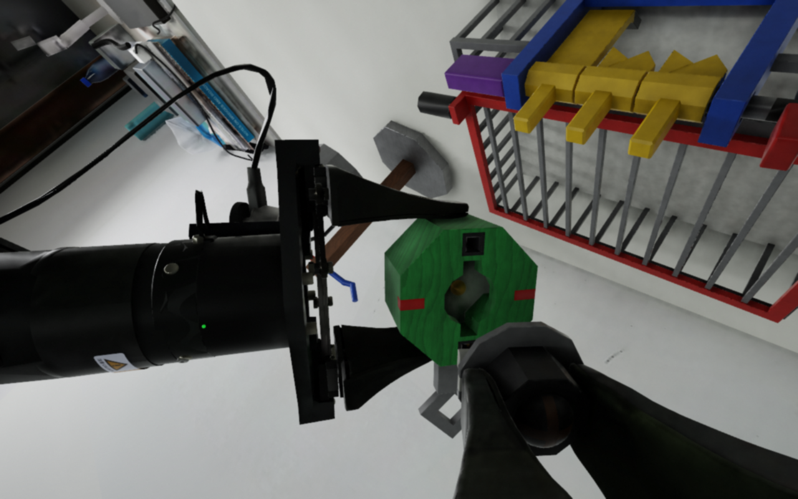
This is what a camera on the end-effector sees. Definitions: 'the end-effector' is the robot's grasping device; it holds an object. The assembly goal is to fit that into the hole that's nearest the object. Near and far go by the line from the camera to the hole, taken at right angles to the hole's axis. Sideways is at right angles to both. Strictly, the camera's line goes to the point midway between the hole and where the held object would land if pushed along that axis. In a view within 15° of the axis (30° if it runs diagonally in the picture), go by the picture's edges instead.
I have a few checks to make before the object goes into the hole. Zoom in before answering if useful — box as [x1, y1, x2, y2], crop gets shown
[370, 200, 630, 460]
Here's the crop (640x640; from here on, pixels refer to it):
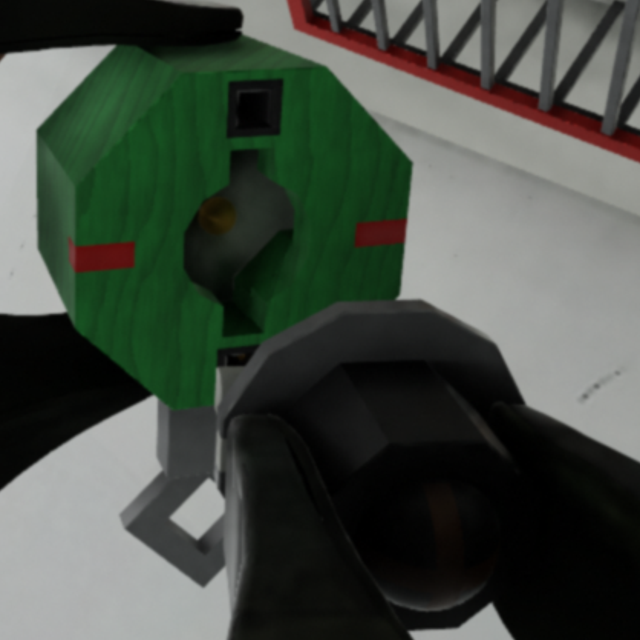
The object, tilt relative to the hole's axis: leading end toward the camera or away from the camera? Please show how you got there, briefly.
If it were straight, the object would be seen about 41° from end-on
It's seen about 38° from end-on
Its back end leans 41 - 38 = 3° toward the camera, so its leading end points away from the camera
Final answer: Away
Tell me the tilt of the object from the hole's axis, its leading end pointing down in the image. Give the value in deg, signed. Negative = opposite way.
-9
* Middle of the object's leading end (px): [331, 378]
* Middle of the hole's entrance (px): [247, 245]
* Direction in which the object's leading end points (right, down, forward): [-0.05, -0.29, 0.95]
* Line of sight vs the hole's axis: 32°
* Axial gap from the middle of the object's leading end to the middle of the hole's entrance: 38.2 mm
